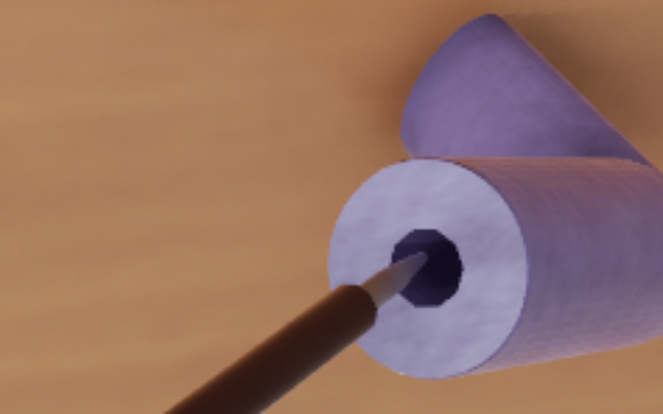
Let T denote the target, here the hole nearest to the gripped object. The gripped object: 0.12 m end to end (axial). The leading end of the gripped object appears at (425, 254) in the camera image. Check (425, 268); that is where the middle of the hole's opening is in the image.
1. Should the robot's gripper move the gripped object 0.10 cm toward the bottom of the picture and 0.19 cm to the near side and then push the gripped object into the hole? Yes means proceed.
No. That move goes the wrong way. Tilt the gripped object's rear end 17 degrees toward the top of the picture and 5 degrees to the near side, pivoting on its leading end. Move the gripped object 0.10 cm toward the bottom of the picture and 0.19 cm to the far side. Then guide it straight in.
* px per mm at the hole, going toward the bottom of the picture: 13.0
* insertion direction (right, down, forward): [0.48, 0.09, 0.87]
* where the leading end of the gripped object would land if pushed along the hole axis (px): (446, 253)
